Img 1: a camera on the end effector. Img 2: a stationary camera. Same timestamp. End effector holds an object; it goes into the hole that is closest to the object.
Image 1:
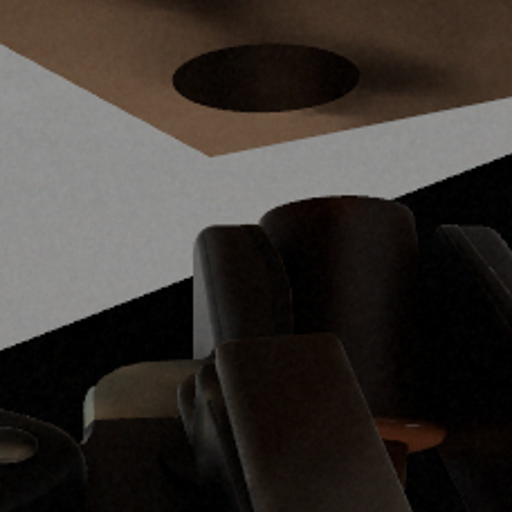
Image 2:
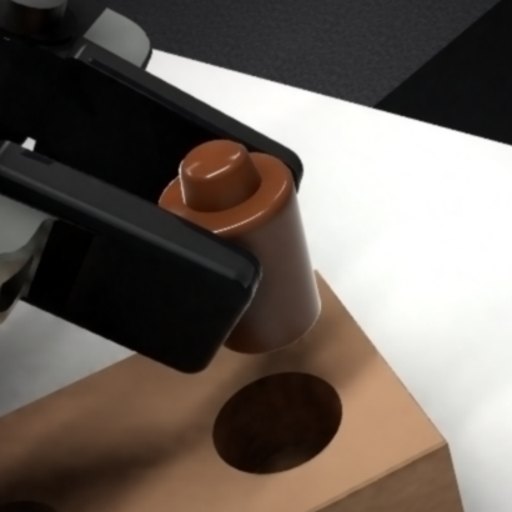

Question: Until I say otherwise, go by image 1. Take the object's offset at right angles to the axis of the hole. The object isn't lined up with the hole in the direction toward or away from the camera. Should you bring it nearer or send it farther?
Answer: Nearer

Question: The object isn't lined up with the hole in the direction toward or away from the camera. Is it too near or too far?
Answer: Too far

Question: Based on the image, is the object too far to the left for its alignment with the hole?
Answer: No
